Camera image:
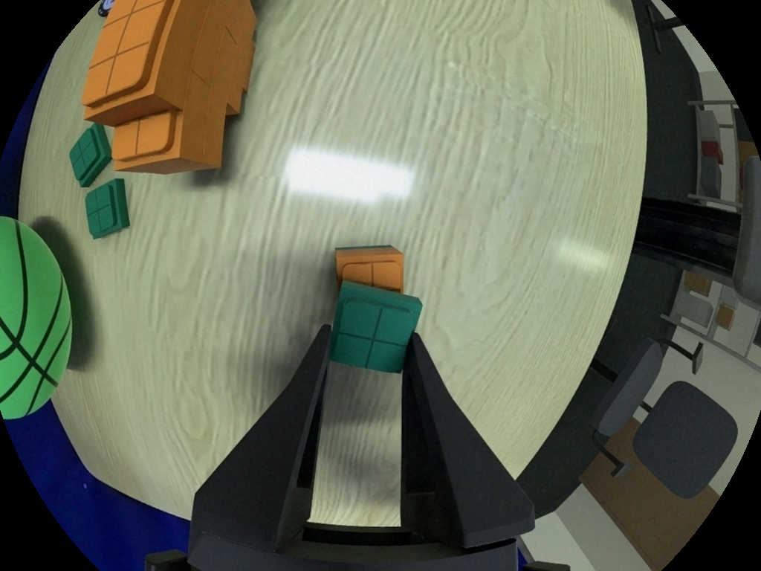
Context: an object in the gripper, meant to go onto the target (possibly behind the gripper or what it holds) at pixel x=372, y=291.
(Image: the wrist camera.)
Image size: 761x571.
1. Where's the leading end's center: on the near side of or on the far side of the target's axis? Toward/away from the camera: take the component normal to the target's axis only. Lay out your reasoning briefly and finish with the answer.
Leading end at x=372, y=324, target at x=372, y=291
Gap along the axis ≈ 15.0 mm
Pushed straight on, it lands at x=367, y=310
Its miss has a component of 15.6 px to the far side
Scale that way ≈ 2.0 px/mm
Offset = 15.6 / 2.0 = 7.8 mm
Answer: Far side
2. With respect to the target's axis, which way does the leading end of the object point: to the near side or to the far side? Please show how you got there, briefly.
Leading end at x=372, y=324
10 mm back along its center line: x=373, y=334
If it were straight, that would be at x=376, y=335
The difference has a component of 1.7 px to the near side
At about 2.27 px/mm, that's 1.7 / 2.27 = 0.7 mm
Its rear end leans asin(0.7 / 10) = 4° that way, so its leading end points to the far side
Answer: Far side
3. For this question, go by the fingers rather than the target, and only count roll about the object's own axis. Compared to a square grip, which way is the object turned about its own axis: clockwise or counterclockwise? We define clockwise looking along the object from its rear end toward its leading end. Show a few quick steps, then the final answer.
Across its leading end, its midline runs from x=335, y=316 to x=408, y=331
Square in the fingers, that would run from x=334, y=320 to x=409, y=327
So it's rolled about 7° clockwise
Answer: Clockwise
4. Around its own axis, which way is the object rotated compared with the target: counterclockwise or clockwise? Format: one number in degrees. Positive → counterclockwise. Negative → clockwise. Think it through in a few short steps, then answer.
Across its leading end, its midline runs from x=335, y=316 to x=408, y=331
Matched to the target, that would run from x=334, y=325 to x=409, y=322
So it's rolled about 15° clockwise
Answer: -15
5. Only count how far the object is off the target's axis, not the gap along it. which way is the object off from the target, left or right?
left
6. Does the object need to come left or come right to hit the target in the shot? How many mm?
Right, 5.6 mm
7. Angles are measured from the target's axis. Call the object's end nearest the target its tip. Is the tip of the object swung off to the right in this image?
Yes.
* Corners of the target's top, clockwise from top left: x=342, y=265, x=401, y=261, x=401, y=316, x=345, y=320
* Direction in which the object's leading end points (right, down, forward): [-0.05, -0.26, 0.96]
